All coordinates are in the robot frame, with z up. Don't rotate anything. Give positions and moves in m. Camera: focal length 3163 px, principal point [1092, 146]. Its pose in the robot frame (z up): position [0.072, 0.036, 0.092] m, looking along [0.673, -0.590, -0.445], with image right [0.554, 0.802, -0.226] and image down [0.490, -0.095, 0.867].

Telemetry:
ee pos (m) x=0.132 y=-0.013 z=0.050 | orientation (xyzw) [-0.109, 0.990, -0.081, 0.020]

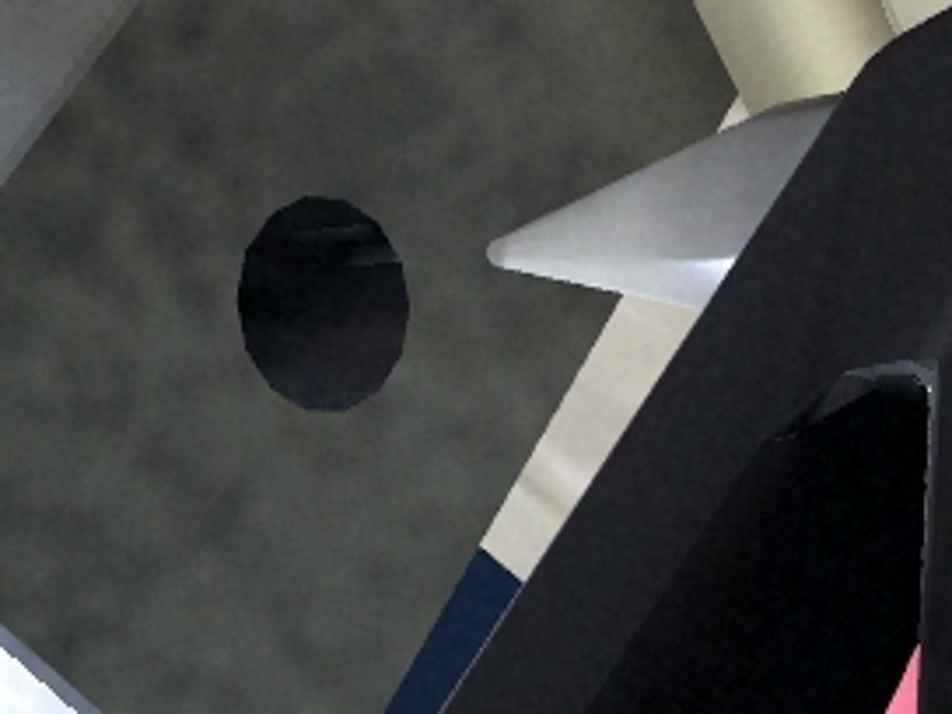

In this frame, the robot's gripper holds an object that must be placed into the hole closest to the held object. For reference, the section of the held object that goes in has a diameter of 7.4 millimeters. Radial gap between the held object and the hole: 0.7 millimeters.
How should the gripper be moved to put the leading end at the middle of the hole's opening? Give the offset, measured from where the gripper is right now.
x=0.003 y=-0.013 z=0.000
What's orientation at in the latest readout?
[-0.109, 0.990, -0.081, 0.020]
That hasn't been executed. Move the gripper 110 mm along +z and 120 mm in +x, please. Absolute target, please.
x=0.252 y=-0.013 z=0.160
